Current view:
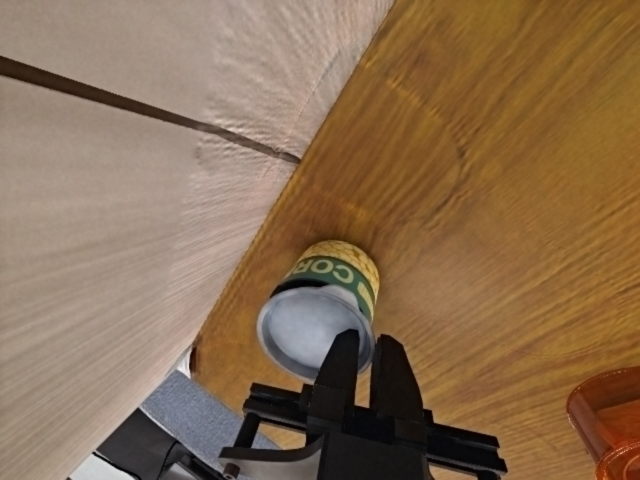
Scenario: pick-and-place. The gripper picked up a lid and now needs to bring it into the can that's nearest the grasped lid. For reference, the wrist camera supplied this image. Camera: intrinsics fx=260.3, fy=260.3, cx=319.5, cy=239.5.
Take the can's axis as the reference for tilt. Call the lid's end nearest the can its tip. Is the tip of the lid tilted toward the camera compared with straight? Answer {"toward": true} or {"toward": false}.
{"toward": false}
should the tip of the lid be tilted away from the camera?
no
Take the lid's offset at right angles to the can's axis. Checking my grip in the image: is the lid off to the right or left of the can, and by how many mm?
Right, 2 mm
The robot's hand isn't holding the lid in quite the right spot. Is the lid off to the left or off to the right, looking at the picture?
It's off to the right.
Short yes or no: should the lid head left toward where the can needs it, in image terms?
Yes
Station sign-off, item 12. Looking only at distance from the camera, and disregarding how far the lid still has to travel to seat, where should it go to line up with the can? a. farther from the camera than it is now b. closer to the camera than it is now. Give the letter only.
a
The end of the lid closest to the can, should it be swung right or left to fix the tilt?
It should be swung right.
